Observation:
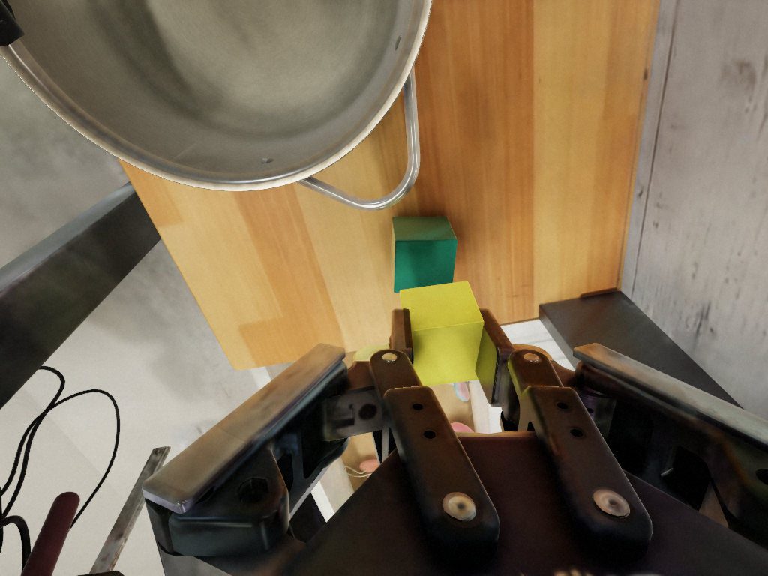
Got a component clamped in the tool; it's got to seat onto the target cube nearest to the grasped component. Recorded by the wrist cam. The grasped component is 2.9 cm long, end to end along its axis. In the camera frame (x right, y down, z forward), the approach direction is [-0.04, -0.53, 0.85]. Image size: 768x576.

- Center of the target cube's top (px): (424, 267)
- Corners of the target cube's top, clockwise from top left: (394, 240), (458, 239), (452, 292), (393, 293)
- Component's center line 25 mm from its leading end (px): (444, 349)
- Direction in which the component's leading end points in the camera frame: [-0.03, -0.53, 0.85]
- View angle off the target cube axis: 30.5°
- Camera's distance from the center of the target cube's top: 20.0 cm
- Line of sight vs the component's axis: 36.2°
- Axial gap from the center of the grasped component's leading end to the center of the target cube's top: 26.7 mm
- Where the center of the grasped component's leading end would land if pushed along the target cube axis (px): (427, 280)

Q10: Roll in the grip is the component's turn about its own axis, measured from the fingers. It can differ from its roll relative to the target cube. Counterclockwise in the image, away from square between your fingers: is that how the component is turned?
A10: Yes

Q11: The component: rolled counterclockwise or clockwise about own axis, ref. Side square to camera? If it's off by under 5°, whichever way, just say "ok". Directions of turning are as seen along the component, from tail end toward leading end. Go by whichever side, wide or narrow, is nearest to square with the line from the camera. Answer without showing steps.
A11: Clockwise

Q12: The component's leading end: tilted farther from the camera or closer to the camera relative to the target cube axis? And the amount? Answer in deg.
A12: Farther, 0.6°

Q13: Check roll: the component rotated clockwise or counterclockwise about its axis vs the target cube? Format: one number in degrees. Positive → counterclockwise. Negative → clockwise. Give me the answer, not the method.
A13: 8.7

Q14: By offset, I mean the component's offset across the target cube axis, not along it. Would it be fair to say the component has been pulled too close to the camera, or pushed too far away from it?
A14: pushed

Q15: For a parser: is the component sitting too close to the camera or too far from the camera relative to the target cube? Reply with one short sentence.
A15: It is too far from the camera.
